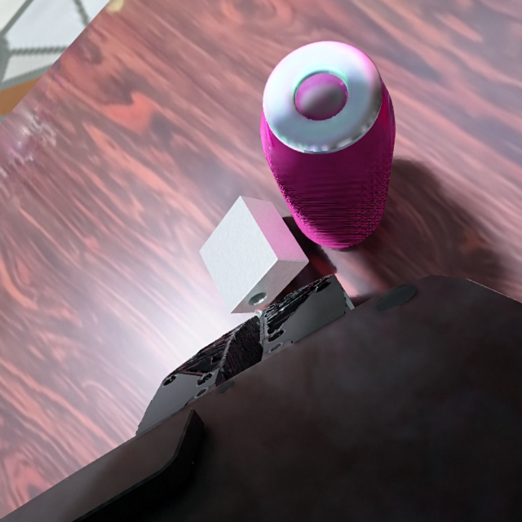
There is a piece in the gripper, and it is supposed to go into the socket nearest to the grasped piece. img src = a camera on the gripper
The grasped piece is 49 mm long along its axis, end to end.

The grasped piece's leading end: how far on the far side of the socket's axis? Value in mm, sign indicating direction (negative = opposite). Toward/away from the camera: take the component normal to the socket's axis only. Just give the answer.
3
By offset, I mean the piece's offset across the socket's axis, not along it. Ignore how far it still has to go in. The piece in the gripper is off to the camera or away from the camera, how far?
Away from the camera, 3 mm.
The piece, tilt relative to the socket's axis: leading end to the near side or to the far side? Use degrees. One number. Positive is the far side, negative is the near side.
-12
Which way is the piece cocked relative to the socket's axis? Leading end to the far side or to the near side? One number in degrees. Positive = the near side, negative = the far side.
12
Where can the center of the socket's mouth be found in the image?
(258, 298)
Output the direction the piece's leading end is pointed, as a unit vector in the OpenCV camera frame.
[-0.48, -0.82, 0.30]
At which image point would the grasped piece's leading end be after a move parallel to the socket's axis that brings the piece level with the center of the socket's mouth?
(258, 301)
